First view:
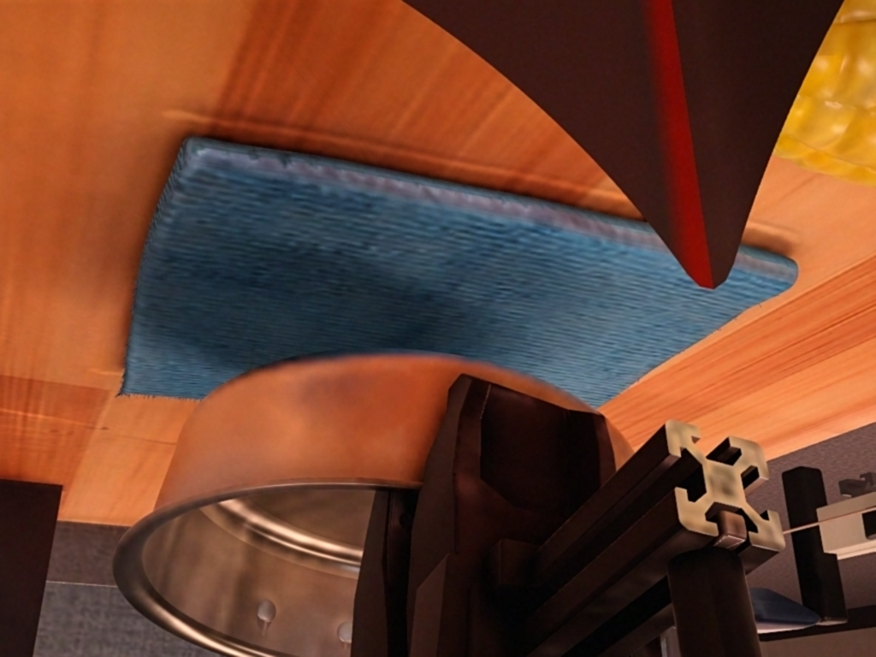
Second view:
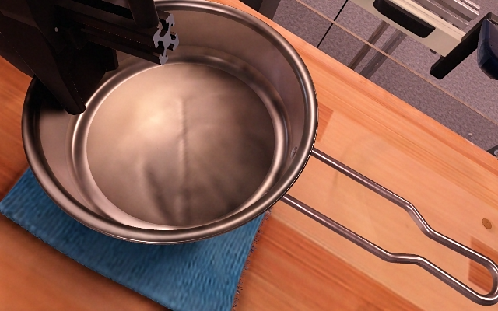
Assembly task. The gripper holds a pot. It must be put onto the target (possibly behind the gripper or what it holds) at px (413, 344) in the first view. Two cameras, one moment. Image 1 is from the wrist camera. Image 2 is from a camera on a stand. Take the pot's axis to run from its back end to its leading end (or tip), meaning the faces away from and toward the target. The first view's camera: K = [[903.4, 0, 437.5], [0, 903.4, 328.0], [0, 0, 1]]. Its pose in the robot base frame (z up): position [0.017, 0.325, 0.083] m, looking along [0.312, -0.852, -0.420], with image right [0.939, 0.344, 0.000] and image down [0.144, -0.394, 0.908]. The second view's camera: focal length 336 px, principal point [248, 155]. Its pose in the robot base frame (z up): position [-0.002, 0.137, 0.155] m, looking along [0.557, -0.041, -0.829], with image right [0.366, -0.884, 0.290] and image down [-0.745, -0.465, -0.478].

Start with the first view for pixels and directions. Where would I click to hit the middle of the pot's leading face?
[411, 470]

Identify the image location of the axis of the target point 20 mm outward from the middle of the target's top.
[412, 435]

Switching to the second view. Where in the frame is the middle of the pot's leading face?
[183, 136]

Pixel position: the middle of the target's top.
[174, 164]

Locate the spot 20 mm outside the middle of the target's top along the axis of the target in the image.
[179, 144]

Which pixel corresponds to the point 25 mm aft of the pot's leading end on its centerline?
[176, 101]

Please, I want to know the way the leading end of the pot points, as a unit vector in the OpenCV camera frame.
[-0.07, 0.44, 0.89]

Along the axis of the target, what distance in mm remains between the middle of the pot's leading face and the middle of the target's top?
26.9 mm

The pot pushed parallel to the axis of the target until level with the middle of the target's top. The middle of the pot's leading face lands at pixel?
[176, 165]

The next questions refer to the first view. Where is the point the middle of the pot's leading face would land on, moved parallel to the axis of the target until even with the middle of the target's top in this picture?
[413, 346]

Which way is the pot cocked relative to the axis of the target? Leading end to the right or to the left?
right

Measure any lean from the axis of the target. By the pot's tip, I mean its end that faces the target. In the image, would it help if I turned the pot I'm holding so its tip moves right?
No

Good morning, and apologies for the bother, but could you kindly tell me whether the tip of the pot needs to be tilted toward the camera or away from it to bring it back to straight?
Toward

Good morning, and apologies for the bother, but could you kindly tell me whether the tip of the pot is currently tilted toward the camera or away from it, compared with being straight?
Away

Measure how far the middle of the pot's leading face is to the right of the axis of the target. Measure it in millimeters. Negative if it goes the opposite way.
-0.1

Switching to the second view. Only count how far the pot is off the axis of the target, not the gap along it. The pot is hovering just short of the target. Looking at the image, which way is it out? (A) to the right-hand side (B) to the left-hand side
A

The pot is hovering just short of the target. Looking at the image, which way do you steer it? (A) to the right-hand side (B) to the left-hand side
B
